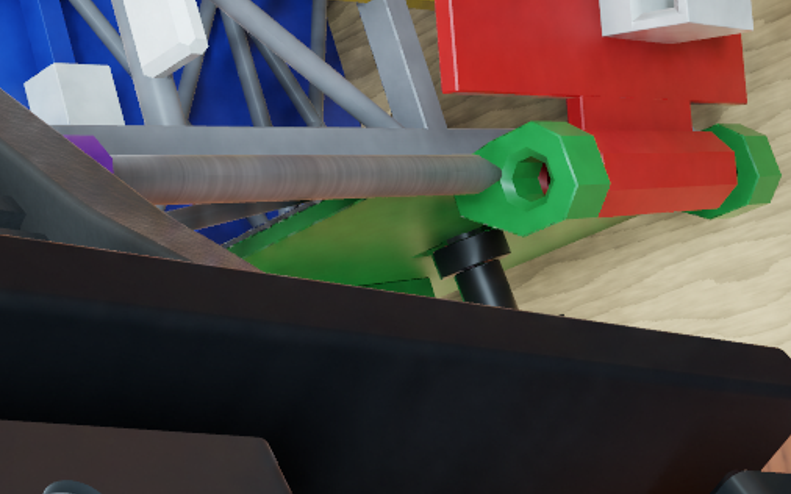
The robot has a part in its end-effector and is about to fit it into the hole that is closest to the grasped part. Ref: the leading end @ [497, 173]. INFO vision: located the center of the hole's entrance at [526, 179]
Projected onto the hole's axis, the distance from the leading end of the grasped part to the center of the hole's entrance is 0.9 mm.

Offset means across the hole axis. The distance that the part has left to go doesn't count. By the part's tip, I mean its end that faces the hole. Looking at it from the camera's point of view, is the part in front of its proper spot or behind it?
behind
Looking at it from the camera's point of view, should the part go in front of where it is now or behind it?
front
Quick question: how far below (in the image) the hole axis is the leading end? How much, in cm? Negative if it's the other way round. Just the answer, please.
-0.10
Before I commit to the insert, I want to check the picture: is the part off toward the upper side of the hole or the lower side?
It's off toward the upper side in the picture.
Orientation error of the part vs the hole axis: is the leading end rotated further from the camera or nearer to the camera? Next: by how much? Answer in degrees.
1 degree nearer
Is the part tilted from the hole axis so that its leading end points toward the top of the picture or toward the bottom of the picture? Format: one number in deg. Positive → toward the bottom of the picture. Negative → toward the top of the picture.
0
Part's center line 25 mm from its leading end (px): [394, 175]
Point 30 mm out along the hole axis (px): [405, 184]
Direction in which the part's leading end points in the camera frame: [0.68, 0.01, 0.73]
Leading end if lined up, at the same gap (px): [523, 179]
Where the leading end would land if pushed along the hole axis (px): [500, 173]
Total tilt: 1 degree
